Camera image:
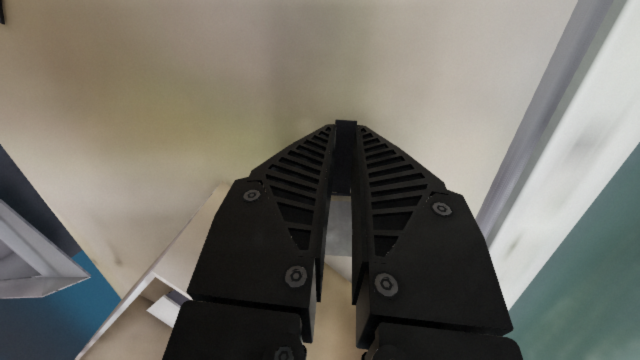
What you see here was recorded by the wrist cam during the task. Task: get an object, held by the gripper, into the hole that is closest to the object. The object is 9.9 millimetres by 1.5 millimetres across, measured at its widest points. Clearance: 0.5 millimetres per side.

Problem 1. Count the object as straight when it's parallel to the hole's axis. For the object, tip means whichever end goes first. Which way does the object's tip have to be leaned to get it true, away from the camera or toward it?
Away
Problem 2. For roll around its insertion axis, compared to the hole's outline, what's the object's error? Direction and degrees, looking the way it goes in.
Clockwise 11°
